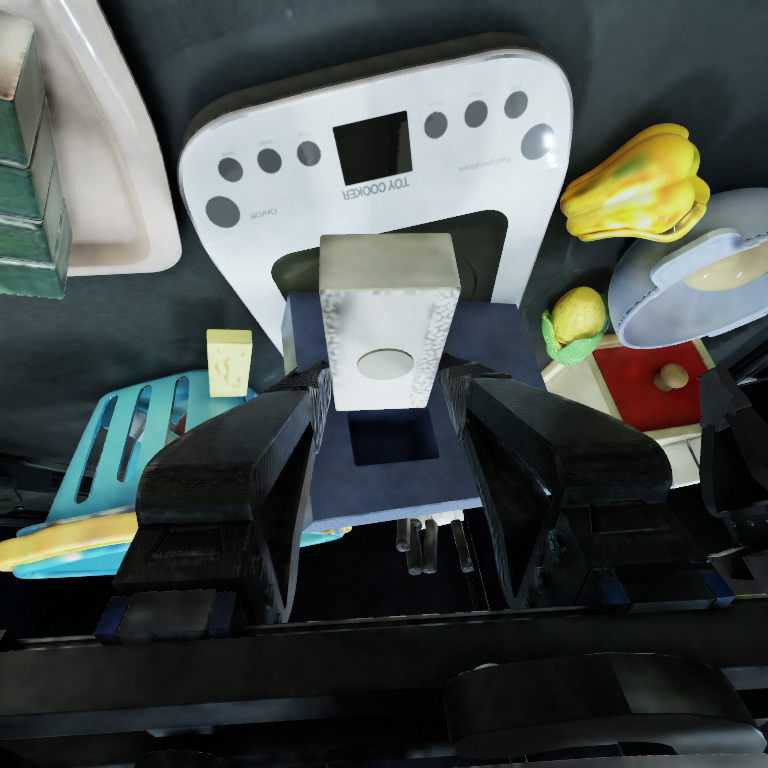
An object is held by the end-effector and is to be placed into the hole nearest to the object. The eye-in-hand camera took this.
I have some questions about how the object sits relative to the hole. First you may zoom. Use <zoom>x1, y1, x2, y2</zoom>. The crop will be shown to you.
<zoom>210, 170, 590, 550</zoom>
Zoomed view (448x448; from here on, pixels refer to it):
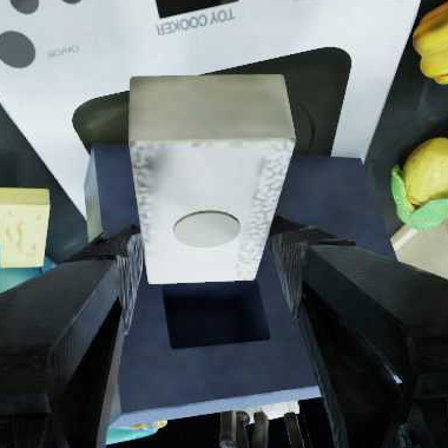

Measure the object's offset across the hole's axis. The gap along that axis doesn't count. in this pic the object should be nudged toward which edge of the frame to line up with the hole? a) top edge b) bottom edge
b

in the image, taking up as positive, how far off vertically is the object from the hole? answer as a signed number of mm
+10.4 mm

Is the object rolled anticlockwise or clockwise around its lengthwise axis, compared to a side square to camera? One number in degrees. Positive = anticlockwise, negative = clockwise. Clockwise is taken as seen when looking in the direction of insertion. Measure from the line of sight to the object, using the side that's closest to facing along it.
+6.9

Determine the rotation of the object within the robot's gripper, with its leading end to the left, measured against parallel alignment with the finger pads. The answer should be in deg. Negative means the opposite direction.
+1.2

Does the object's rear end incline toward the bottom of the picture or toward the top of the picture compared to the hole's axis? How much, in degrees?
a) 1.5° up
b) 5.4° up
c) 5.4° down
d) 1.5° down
a

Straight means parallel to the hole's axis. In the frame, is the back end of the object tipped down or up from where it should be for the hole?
up

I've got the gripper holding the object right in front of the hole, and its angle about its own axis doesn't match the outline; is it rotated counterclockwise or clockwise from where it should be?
It's rotated 7.3° clockwise from where it should be.

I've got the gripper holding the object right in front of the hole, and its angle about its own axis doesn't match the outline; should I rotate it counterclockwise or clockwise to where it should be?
Rotate it 7.3° counterclockwise.

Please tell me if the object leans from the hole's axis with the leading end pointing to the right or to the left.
Right

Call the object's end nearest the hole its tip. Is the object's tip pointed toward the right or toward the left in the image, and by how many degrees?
Toward the right, 16.3°

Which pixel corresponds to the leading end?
(200, 255)

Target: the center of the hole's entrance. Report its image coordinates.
(216, 311)

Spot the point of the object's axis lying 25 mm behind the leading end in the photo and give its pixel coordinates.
(202, 217)

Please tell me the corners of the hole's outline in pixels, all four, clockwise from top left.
(160, 283), (256, 278), (271, 339), (170, 349)

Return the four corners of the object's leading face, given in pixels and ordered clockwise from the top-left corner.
(147, 231), (248, 228), (255, 281), (148, 285)

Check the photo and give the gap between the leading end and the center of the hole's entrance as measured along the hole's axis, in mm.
24.6
